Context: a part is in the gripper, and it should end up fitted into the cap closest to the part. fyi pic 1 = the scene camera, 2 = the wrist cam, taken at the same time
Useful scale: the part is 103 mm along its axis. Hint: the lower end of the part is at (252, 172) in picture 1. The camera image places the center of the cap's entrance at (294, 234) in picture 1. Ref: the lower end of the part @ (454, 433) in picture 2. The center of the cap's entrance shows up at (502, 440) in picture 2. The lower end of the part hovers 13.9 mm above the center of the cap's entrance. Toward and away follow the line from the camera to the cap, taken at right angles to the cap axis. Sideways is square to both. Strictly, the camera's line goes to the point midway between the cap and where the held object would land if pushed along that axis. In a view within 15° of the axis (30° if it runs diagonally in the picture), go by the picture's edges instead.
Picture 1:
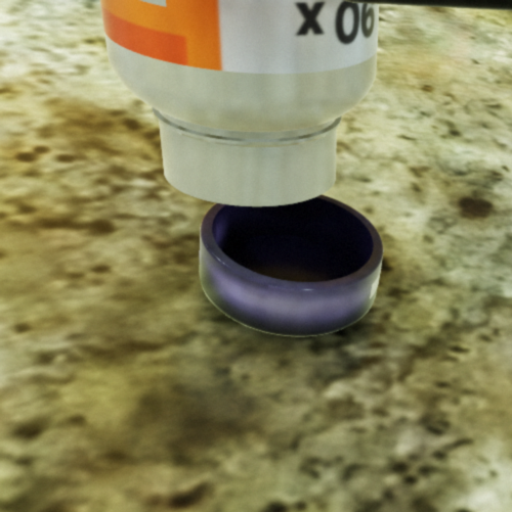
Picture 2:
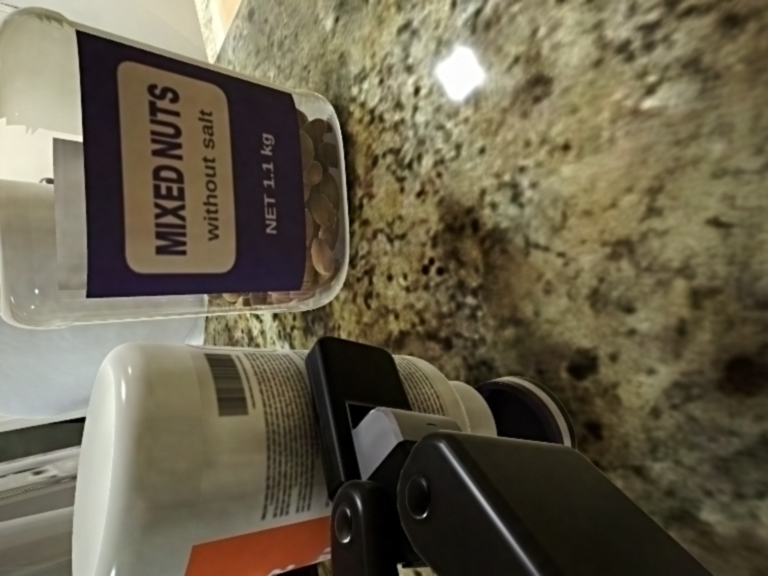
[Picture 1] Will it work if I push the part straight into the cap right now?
Not yet. Swing the part's tail end 6° right and 8° towards the camera, pivoting on its leading end. Shift the part 9.9 mm right. Then slide it straight in.
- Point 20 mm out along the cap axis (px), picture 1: (302, 155)
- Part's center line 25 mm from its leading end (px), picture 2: (398, 439)
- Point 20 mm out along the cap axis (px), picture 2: (465, 456)
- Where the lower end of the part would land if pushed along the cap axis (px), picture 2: (479, 423)
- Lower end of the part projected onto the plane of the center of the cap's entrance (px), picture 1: (248, 227)
